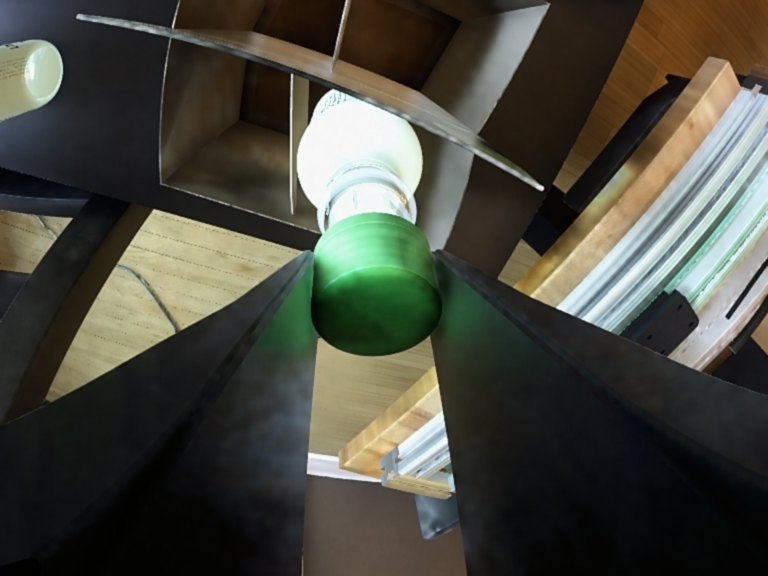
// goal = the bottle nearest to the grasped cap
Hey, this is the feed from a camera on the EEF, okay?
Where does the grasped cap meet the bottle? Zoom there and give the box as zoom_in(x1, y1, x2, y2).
zoom_in(300, 200, 470, 370)
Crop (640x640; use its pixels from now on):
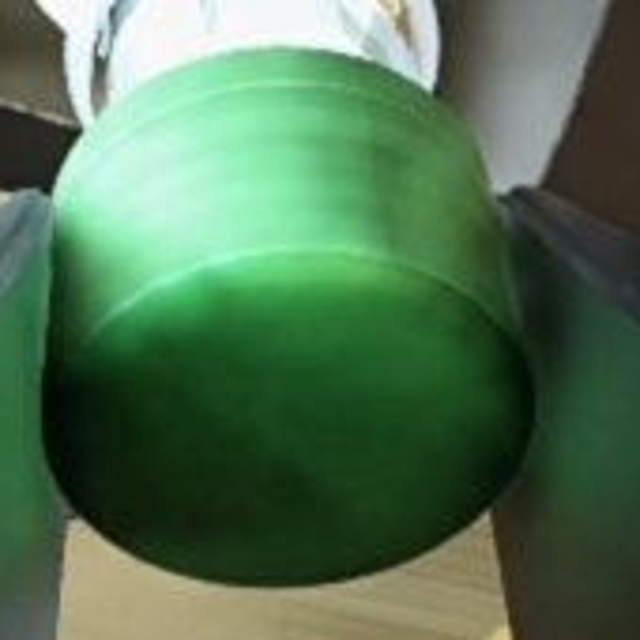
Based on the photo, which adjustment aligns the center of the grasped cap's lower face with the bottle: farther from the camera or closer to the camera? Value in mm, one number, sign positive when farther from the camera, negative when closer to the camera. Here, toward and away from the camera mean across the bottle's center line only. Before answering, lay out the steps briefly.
Leading end at (273, 233), bottle at (271, 181)
Gap along the axis ≈ 4.8 mm
Pushed straight on, it lands at (267, 192)
Its miss has a component of 10.4 px farther from the camera
Scale that way ≈ 14.57 px/mm
Offset = 10.4 / 14.57 = 0.7 mm
Final answer: -0.7
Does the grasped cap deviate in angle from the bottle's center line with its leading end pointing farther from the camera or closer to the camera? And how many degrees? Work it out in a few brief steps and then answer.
If it were straight, the grasped cap would be seen about 31° from end-on
It's seen about 39° from end-on
Its back end leans 39 - 31 = 8° farther from the camera, so its leading end points closer to the camera
Final answer: 8° closer
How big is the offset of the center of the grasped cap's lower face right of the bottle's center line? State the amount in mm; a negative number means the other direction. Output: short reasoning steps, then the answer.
Leading end at (273, 233), bottle at (271, 181)
Gap along the axis ≈ 4.8 mm
Pushed straight on, it lands at (267, 192)
Its miss has a component of 5.2 px left
Scale that way ≈ 16.69 px/mm
Offset = 5.2 / 16.69 = 0.3 mm
Final answer: -0.3
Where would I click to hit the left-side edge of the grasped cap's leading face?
(53, 260)
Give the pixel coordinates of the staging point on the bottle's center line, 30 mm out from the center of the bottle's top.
(319, 515)
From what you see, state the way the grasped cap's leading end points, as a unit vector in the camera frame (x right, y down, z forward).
[-0.08, -0.68, 0.73]
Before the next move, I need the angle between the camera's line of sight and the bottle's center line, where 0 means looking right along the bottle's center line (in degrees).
29
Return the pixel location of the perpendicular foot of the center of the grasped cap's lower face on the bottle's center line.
(276, 221)
